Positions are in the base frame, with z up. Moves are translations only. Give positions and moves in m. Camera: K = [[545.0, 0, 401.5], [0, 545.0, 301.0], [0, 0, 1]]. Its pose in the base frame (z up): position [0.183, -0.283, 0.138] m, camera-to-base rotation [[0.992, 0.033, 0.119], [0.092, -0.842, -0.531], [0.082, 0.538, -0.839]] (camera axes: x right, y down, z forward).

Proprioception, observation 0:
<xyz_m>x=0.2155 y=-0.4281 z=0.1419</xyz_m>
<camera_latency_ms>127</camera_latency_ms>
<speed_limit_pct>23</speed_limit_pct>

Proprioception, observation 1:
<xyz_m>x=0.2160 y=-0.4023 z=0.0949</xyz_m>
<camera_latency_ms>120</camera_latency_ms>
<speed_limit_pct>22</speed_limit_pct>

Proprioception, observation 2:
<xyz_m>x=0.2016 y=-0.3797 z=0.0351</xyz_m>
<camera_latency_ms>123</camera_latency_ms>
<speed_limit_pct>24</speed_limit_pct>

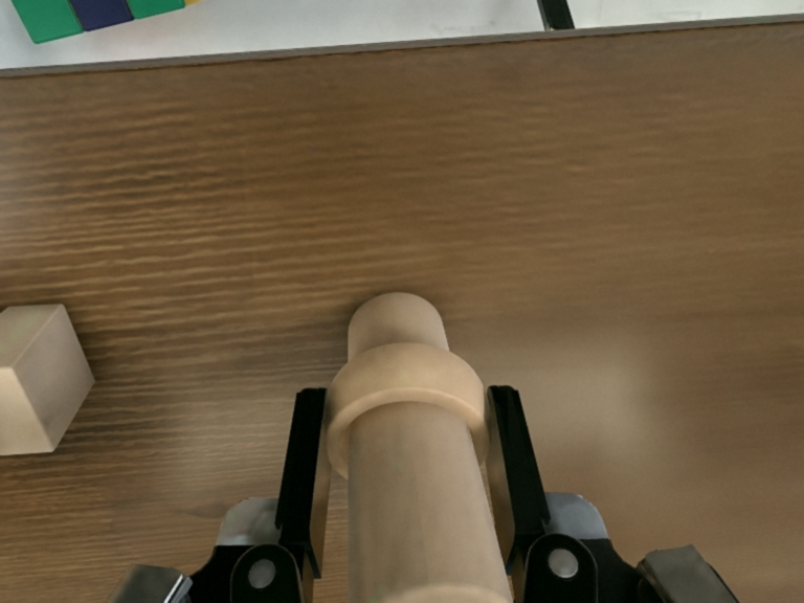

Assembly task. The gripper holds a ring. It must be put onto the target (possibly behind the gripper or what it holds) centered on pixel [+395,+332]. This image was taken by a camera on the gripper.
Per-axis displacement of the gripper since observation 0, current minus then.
x=-0.0139 y=0.0484 z=-0.1068
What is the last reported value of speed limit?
24%
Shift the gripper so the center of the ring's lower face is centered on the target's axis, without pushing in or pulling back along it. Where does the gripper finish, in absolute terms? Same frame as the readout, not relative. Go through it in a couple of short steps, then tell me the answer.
Now at x=0.2016 y=-0.3797 z=0.0351
Move by x=-0.0005 y=0.0002 z=0.0000
x: 0.2016 - 0.0005 = 0.2011
y: -0.3797 + 0.0002 = -0.3795
z: 0.0351 + 0.0000 = 0.0351
=> x=0.2011 y=-0.3795 z=0.0351
